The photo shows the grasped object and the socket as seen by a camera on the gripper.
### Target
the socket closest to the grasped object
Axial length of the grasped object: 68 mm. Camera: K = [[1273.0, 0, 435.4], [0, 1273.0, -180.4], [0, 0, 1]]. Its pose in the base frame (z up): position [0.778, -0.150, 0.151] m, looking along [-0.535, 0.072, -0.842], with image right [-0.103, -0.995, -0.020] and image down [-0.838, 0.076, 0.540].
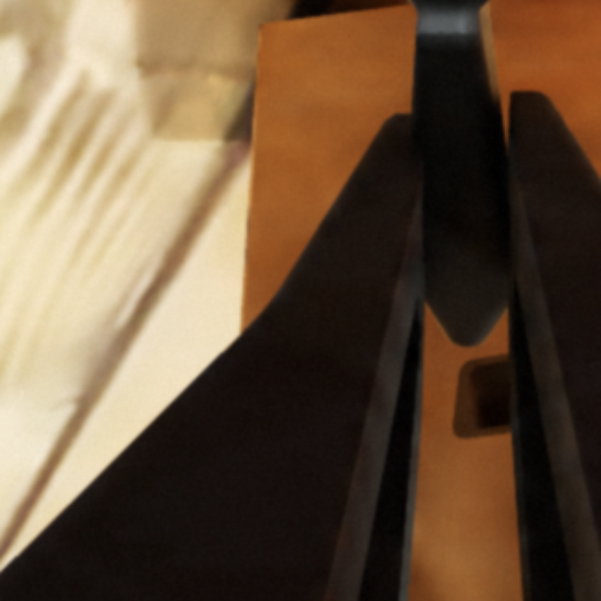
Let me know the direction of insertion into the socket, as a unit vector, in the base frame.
[-1.00, 0.00, 0.00]
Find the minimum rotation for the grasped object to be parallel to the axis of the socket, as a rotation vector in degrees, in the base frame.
[0, 0, 3]
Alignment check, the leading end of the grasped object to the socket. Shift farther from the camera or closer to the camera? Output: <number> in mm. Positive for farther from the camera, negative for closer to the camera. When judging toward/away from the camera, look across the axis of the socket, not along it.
+3.8
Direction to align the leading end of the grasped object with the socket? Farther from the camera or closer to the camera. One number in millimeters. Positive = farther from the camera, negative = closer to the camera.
+3.8
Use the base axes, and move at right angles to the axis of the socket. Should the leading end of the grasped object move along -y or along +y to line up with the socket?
-y
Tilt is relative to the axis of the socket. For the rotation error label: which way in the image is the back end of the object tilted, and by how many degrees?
Right, 3°
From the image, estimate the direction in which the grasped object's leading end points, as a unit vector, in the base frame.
[-1.00, 0.06, 0.00]
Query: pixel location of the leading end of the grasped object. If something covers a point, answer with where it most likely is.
[472, 330]
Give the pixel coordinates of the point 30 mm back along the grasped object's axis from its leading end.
[461, 103]
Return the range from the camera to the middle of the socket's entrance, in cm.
14.5 cm
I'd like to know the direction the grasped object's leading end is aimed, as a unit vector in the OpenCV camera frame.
[0.05, 0.84, 0.54]
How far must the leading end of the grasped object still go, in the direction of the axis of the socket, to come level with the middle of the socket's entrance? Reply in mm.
16.2 mm
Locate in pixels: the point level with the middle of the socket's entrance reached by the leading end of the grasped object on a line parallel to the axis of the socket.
[486, 430]
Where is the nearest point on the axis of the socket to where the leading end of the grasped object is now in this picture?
[500, 292]
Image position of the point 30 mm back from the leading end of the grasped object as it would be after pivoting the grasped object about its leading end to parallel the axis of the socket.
[440, 102]
